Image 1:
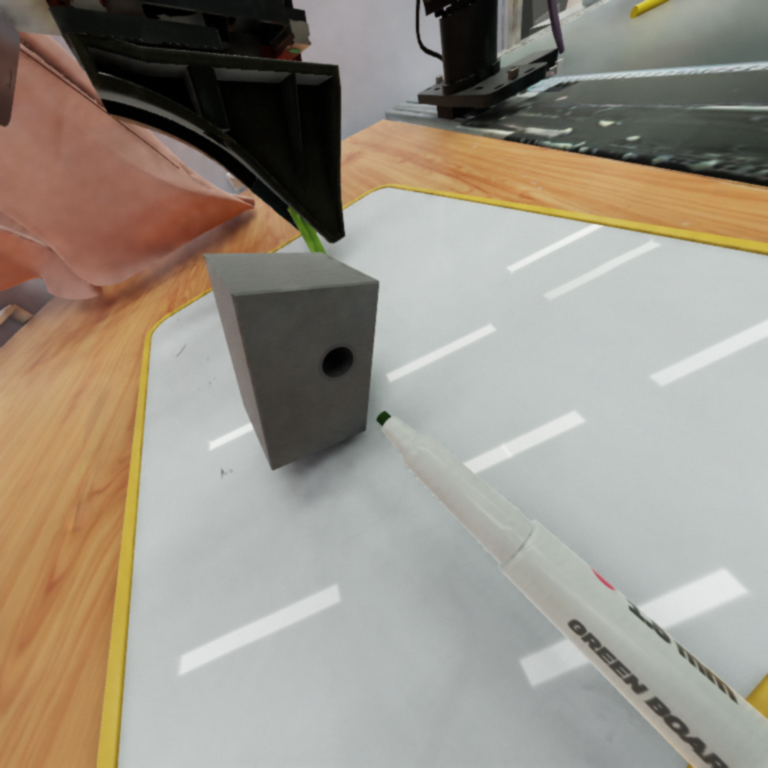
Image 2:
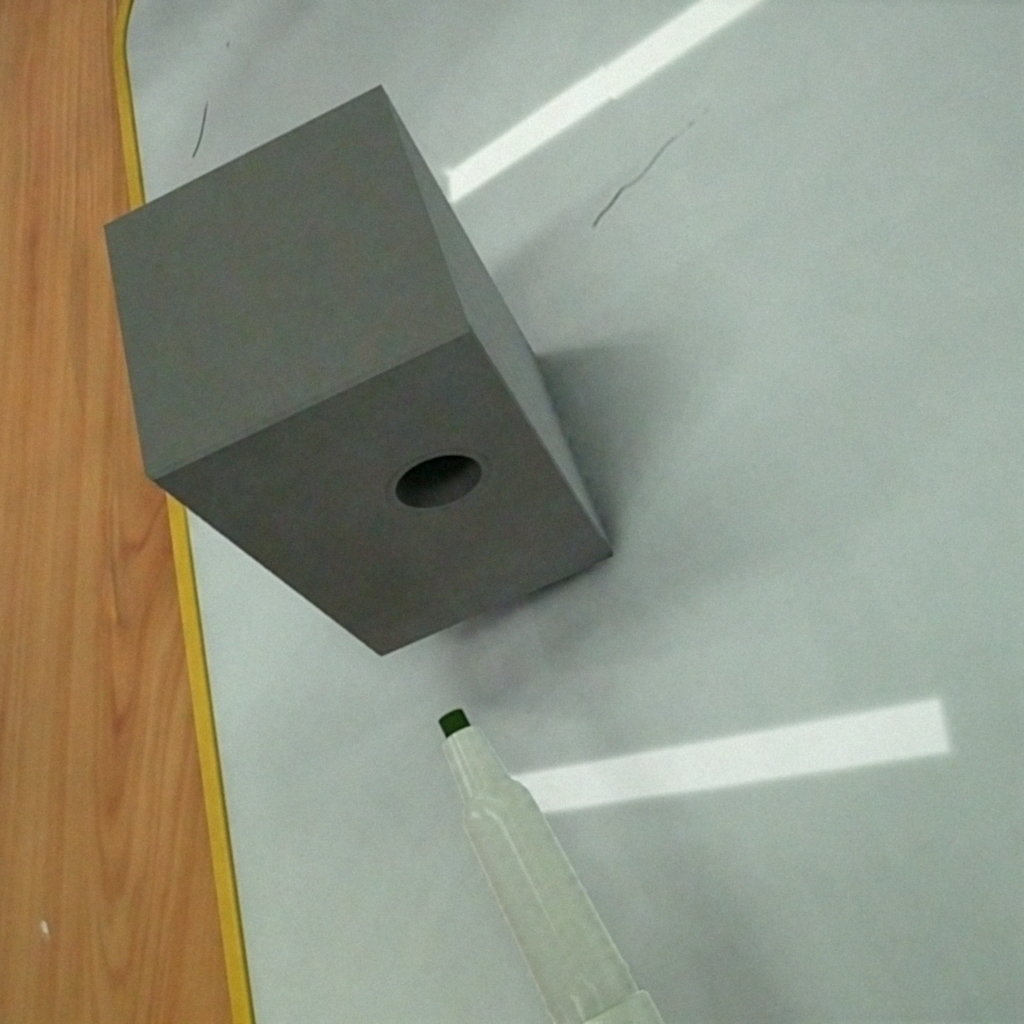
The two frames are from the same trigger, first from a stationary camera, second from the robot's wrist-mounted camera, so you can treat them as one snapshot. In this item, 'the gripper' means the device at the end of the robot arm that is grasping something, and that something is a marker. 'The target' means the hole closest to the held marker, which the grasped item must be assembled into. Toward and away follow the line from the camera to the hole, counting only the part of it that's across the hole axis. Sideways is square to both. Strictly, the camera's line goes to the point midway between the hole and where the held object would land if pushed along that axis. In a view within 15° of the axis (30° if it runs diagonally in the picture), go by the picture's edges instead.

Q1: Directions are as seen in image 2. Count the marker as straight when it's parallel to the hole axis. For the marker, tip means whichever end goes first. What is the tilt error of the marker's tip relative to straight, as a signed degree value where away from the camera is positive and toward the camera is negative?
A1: -5°
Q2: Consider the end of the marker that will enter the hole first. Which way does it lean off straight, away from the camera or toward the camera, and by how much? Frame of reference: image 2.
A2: Toward the camera, 5°
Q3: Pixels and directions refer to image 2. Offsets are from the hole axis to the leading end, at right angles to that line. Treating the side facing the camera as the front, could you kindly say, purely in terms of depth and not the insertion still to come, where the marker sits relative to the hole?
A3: In front of it
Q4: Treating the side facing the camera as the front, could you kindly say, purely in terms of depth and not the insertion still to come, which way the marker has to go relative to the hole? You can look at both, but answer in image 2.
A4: Toward the back
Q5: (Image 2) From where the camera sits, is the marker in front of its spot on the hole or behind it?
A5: in front
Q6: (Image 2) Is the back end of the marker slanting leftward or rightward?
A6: It slants rightward.
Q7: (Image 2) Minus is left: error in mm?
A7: -6.4 mm
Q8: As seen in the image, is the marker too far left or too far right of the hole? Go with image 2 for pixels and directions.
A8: Too far left
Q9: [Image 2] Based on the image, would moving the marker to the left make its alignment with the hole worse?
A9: Yes
